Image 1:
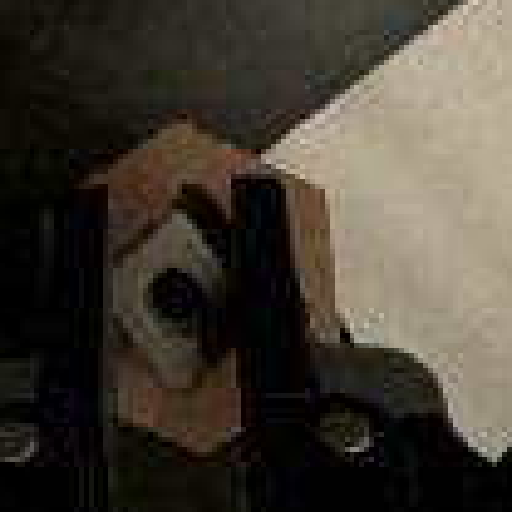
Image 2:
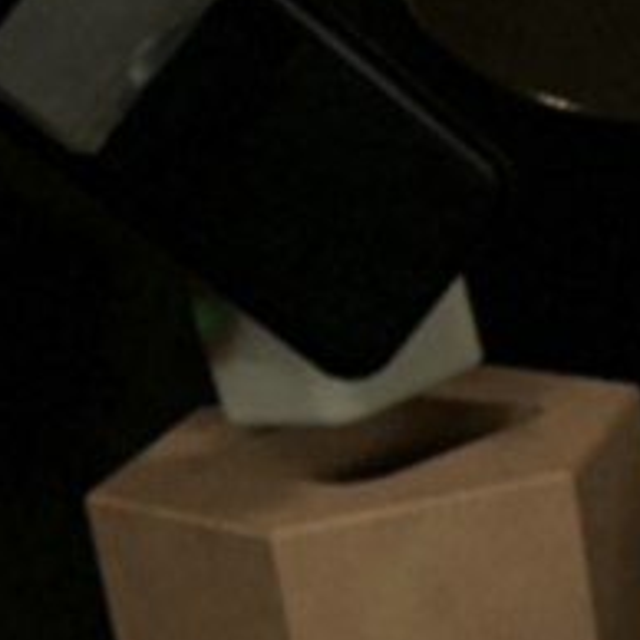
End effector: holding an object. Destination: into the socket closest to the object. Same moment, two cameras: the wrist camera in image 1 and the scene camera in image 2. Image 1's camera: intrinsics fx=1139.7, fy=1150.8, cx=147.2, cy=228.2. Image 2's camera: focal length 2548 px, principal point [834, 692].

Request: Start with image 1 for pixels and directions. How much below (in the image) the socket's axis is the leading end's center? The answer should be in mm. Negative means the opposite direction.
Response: 0.4
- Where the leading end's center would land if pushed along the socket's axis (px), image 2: [363, 432]

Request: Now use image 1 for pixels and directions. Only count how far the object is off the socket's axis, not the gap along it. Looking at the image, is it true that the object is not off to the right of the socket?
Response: Yes

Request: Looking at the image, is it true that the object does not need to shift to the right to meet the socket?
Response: No
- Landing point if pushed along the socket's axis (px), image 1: [175, 290]
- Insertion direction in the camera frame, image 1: [0.01, 0.04, 1.00]
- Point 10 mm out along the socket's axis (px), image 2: [350, 319]
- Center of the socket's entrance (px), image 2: [371, 437]
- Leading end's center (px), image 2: [357, 395]
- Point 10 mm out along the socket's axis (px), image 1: [191, 287]
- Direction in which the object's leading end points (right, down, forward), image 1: [0.03, -0.04, 1.00]

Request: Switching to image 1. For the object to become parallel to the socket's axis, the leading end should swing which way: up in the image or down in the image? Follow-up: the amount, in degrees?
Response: Down, 4.8°
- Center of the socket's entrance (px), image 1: [189, 286]
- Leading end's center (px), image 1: [175, 290]
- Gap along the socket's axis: 3.2 mm
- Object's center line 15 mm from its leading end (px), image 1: [174, 301]
